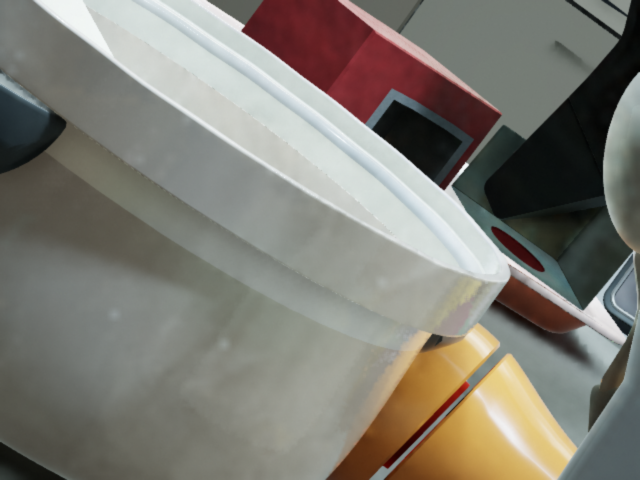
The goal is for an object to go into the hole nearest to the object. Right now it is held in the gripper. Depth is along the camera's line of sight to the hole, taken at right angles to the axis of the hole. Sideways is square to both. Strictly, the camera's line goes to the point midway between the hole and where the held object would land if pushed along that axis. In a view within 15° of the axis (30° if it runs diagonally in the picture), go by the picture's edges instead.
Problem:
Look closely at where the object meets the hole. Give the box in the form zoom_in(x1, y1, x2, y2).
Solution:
zoom_in(260, 0, 640, 380)
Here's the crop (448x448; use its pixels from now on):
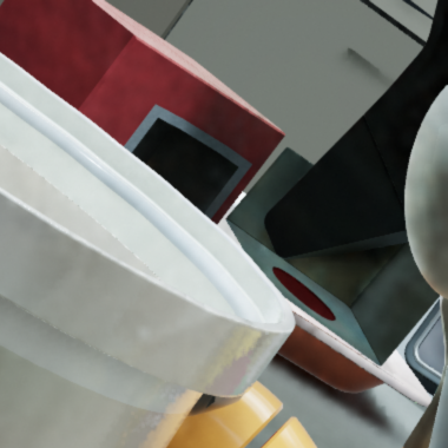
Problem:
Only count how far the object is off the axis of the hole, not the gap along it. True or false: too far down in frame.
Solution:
False
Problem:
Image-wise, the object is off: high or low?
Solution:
High
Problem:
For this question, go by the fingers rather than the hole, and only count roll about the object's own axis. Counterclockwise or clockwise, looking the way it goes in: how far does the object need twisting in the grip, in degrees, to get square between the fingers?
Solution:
counterclockwise, 14 degrees
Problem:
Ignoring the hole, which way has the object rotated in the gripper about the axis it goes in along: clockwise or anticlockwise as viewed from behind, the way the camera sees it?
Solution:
clockwise
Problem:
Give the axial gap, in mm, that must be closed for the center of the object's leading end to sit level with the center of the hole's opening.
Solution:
31.3 mm
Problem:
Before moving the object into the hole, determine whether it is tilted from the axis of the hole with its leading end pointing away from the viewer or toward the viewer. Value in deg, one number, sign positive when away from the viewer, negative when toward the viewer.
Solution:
-7
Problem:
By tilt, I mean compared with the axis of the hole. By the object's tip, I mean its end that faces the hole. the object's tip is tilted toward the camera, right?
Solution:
yes
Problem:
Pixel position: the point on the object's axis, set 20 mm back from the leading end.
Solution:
(339, 261)
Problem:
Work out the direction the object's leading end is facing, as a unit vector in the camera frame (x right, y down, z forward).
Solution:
[-0.71, -0.54, 0.46]
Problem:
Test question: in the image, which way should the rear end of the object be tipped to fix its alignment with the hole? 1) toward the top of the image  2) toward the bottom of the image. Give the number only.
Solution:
2
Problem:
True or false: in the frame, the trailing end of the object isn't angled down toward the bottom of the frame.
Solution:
True
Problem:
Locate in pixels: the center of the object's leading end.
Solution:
(273, 214)
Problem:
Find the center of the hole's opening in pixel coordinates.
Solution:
(170, 181)
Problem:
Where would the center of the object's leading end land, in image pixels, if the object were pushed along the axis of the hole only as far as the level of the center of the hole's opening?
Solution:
(185, 142)
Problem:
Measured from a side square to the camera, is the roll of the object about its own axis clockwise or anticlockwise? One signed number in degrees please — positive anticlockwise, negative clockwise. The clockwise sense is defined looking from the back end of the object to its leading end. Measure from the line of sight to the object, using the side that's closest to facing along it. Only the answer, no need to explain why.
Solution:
-11
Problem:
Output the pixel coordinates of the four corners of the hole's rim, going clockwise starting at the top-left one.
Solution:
(159, 116), (239, 165), (180, 244), (97, 198)
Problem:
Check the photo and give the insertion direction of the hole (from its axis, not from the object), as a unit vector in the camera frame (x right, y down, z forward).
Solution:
[-0.62, -0.55, 0.56]
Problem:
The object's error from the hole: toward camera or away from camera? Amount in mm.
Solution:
Toward camera, 5.7 mm.
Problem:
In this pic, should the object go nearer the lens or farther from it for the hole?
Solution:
Farther
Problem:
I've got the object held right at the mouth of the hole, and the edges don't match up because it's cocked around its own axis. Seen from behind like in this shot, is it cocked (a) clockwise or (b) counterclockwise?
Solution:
a
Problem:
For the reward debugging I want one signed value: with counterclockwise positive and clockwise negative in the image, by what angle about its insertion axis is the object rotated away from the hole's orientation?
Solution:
-14°
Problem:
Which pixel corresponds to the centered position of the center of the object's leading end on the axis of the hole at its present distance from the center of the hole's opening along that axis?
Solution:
(256, 254)
